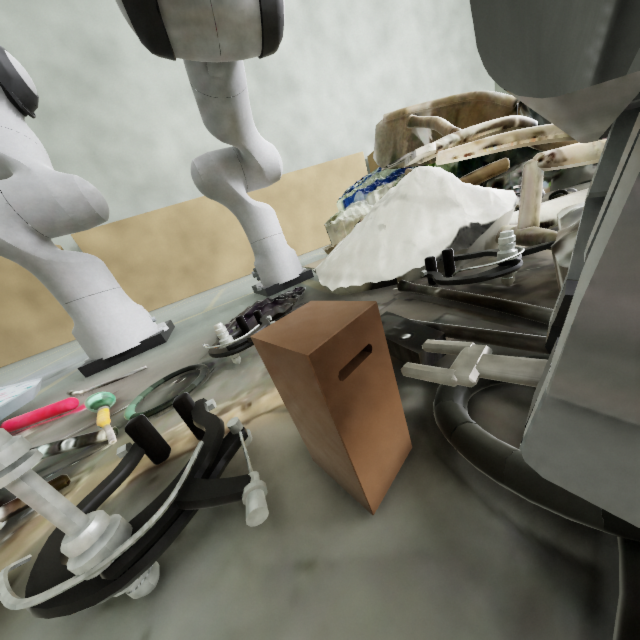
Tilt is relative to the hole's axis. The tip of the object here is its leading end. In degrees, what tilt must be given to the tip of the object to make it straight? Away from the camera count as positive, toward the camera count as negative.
-3.7°
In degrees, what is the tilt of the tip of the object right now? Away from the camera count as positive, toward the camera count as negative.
+3.7°
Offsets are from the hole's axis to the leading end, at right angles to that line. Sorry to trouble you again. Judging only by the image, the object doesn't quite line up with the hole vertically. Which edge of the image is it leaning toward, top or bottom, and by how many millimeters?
Top, 6.5 mm
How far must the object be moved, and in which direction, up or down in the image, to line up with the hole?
6.5 mm down
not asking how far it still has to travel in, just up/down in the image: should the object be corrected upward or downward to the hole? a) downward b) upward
a
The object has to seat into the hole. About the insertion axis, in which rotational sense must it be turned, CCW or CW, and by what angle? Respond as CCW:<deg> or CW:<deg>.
CCW:2.8
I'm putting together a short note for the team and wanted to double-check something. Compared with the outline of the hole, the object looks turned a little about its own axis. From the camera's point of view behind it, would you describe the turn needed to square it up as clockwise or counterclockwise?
Counterclockwise
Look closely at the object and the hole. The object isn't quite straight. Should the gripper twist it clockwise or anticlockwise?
anticlockwise
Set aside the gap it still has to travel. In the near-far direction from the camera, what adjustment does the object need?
Move it nearer the camera.
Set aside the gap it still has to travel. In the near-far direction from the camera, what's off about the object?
It's too far from the camera.
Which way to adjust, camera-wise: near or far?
Near.
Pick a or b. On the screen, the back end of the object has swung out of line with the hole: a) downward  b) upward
b
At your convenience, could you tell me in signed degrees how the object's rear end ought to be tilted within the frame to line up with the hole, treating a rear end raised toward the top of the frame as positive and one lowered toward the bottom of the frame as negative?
-3.8°
